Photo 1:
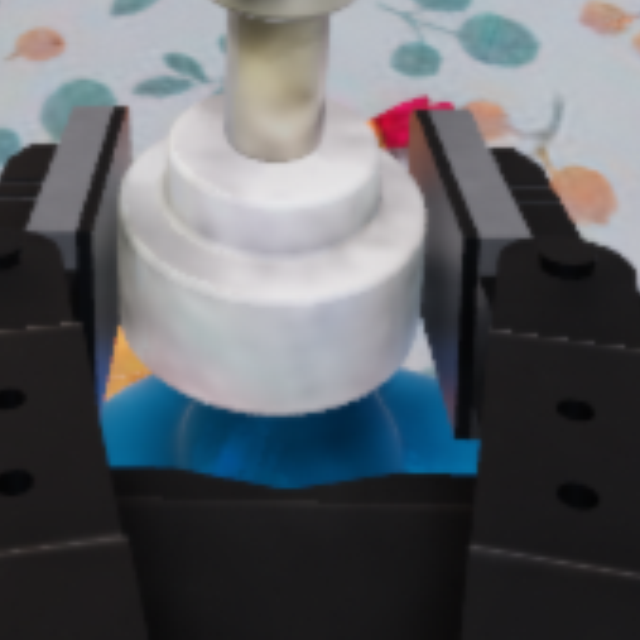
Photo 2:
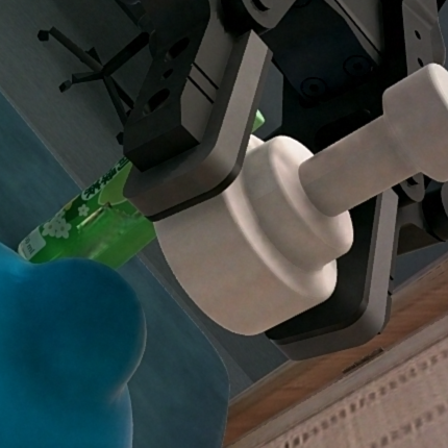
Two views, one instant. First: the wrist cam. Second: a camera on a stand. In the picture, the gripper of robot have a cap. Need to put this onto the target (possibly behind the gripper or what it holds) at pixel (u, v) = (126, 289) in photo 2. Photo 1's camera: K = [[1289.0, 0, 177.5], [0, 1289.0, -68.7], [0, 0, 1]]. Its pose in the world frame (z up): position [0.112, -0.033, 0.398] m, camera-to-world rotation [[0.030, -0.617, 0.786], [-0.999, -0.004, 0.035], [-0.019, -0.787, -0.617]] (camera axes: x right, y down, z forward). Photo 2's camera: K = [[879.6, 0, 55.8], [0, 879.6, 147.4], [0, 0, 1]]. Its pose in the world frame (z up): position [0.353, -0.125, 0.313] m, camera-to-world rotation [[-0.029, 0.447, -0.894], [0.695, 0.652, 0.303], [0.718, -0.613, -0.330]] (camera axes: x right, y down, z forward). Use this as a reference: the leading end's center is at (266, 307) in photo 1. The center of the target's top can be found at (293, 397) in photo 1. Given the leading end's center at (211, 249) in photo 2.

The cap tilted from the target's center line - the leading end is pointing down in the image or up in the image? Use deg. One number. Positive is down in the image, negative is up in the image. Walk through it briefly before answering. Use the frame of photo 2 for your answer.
Leading end at (211, 249)
30 mm back along its center line: (342, 175)
If it were straight, that would be at (338, 155)
The difference has a component of 18.3 px down in the image
At about 5.67 px/mm, that's 18.3 / 5.67 = 3.2 mm
Its tail end leans asin(3.2 / 30) = 6° that way, so its leading end points up in the image
Answer: -6

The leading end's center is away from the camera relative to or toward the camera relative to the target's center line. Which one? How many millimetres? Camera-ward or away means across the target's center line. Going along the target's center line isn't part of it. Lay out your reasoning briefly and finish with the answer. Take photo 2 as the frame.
Photo 2: leading end at (211, 249), target at (126, 289)
Photo 1: leading end at (266, 307), target at (293, 397)
Let g be the gap along the axis, d the offset away from photo 2's camera, and s the offset downward in photo 2
s ≈ 3.5 mm
In photo 2 it looks 18.0 mm out along the axis: 0.93 g + 0.36 d = 18.0
In photo 1 it looks 9.8 mm out along the axis: 0.53 g - 0.77 d + 0.35 s = 9.8
Solving: g = 18.7 mm, d = 1.7 mm
Answer: Away, 1.7 mm

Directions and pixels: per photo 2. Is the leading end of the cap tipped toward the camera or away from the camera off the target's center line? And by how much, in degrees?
Away, 13°

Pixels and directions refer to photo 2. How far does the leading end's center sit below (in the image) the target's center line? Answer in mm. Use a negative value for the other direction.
3.5
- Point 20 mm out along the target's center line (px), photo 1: (299, 303)
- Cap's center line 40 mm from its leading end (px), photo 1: (279, 13)
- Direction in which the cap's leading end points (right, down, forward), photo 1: [-0.01, 0.91, 0.41]
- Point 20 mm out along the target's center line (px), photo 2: (203, 232)
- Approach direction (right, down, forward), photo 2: [-0.72, 0.61, 0.33]
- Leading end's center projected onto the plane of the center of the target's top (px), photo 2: (139, 302)
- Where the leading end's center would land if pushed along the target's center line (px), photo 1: (263, 394)
